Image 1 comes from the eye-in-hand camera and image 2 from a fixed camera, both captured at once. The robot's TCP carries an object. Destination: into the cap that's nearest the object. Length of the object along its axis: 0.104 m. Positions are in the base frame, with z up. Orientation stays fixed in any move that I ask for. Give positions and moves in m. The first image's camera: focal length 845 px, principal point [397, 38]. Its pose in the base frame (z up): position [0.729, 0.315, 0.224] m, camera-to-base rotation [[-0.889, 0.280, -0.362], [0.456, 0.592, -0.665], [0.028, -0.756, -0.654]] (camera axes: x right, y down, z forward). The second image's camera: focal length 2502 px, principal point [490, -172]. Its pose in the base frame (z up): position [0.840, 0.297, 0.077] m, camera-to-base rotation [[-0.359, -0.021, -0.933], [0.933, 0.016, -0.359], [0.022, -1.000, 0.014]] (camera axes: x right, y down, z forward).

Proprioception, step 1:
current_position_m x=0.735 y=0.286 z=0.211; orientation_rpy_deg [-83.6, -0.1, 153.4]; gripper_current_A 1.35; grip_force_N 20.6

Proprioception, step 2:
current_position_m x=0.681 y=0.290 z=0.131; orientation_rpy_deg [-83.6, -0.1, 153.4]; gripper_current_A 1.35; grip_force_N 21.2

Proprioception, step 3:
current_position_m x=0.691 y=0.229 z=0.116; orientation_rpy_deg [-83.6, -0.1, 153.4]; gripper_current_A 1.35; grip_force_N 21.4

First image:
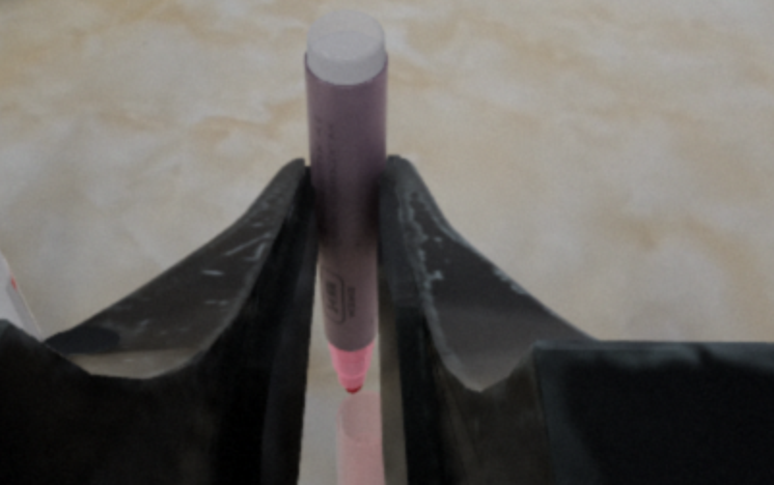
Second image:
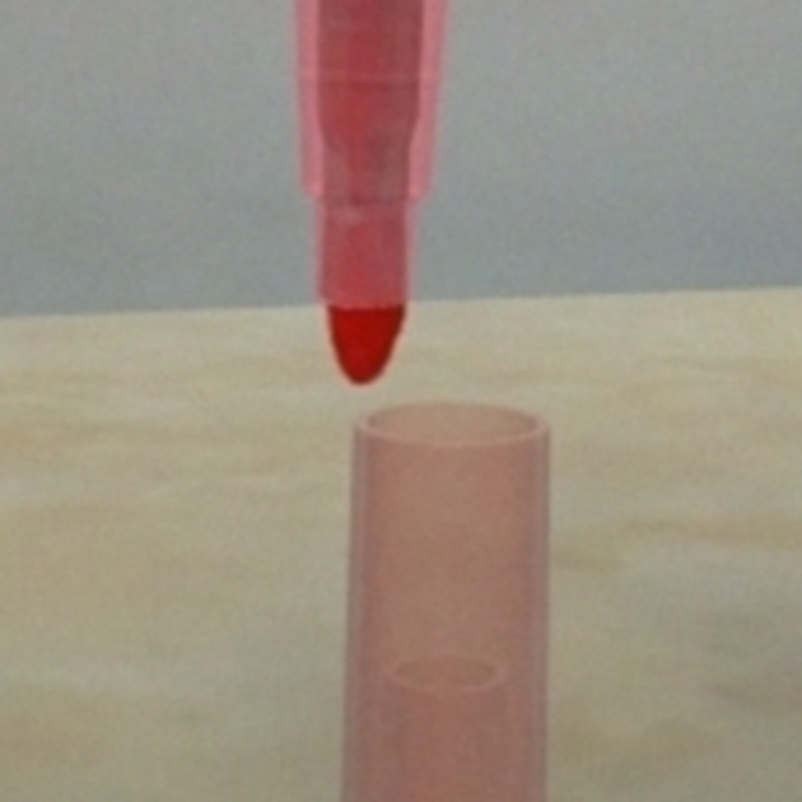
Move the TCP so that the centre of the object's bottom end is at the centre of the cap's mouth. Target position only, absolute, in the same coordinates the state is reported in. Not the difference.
x=0.691 y=0.235 z=0.114

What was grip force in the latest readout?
21.4 N

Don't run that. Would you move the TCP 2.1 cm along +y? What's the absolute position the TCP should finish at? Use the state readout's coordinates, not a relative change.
x=0.691 y=0.250 z=0.116
